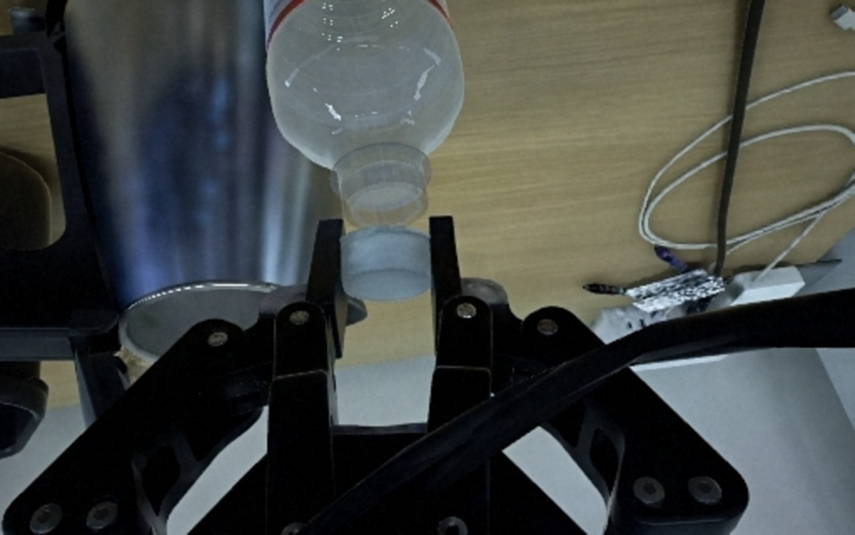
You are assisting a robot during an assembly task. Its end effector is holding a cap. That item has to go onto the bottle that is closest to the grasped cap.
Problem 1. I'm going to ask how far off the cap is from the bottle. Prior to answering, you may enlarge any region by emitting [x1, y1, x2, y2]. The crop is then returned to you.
[300, 170, 470, 340]
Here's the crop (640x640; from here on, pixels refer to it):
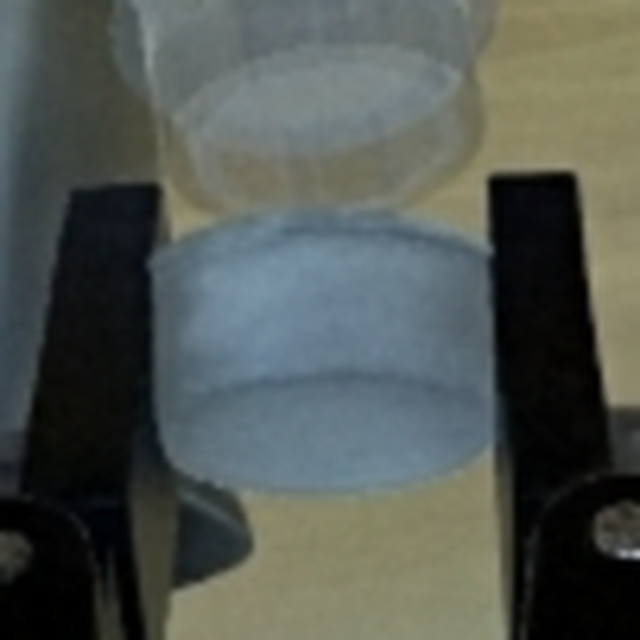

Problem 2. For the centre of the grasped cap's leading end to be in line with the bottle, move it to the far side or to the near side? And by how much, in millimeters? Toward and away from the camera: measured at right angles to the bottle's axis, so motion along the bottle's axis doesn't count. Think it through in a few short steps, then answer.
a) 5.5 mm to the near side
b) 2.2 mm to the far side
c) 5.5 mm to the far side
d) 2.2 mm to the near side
Leading end at [324, 290], bottle at [325, 145]
Gap along the axis ≈ 11.4 mm
Pushed straight on, it lands at [305, 164]
Its miss has a component of 16.1 px to the far side
Scale that way ≈ 7.22 px/mm
Offset = 16.1 / 7.22 = 2.2 mm
So: d

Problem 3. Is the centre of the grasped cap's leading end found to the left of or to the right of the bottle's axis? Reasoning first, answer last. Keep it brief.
Leading end at [324, 290], bottle at [325, 145]
Gap along the axis ≈ 11.4 mm
Pushed straight on, it lands at [305, 164]
Its miss has a component of 23.2 px left
Scale that way ≈ 12.97 px/mm
Offset = 23.2 / 12.97 = 1.8 mm
So: Left

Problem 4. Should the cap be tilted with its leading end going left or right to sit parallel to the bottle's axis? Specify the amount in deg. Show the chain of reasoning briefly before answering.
Leading end at [324, 290]
10 mm back along its center line: [327, 413]
If it were straight, that would be at [341, 406]
The difference has a component of 15.3 px left
At about 13.6 px/mm, that's 15.3 / 13.6 = 1.1 mm
Its rear end leans asin(1.1 / 10) = 6° that way, so its leading end points right
So: Left, 6°

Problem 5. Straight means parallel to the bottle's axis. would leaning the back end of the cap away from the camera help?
no

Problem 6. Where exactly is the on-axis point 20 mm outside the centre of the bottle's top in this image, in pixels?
[360, 371]

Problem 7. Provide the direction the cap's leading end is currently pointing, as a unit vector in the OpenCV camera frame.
[-0.05, -0.92, 0.38]
